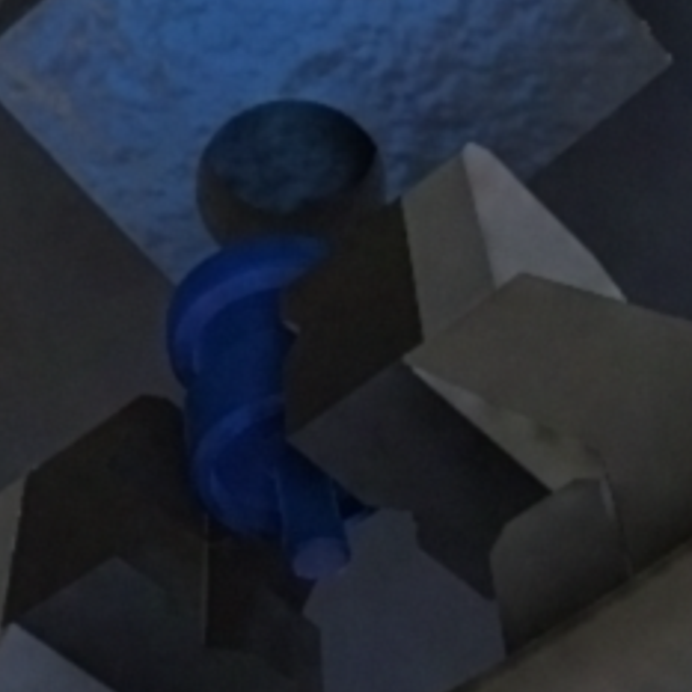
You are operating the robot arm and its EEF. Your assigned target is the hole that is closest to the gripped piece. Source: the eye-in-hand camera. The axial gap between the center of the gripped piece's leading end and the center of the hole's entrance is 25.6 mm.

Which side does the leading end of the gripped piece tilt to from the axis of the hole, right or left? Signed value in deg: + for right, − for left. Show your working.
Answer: Leading end at [272, 314]
20 mm back along its center line: [310, 531]
If it were straight, that would be at [265, 471]
The difference has a component of 47.7 px right
At about 17.38 px/mm, that's 47.7 / 17.38 = 2.7 mm
Its rear end leans asin(2.7 / 20) = 8° that way, so its leading end points left
Answer: -8
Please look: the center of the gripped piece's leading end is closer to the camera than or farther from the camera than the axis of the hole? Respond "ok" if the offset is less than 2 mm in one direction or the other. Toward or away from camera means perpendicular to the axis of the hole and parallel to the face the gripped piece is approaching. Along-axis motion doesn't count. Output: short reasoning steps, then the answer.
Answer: Leading end at [272, 314], hole at [290, 189]
Gap along the axis ≈ 25.6 mm
Pushed straight in, it lands at [278, 175]
Its miss has a component of 13.1 px closer to the camera
Scale that way ≈ 11.02 px/mm
Offset = 13.1 / 11.02 = 1.2 mm
Answer: ok
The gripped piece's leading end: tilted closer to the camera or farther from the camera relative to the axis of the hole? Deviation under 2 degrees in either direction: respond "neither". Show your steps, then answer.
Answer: If it were straight, the gripped piece would be seen about 27° from end-on
It's seen about 41° from end-on
Its rear end leans 41 - 27 = 14° farther from the camera, so its leading end points closer to the camera
Answer: closer
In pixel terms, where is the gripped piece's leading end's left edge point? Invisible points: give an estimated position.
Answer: [164, 319]
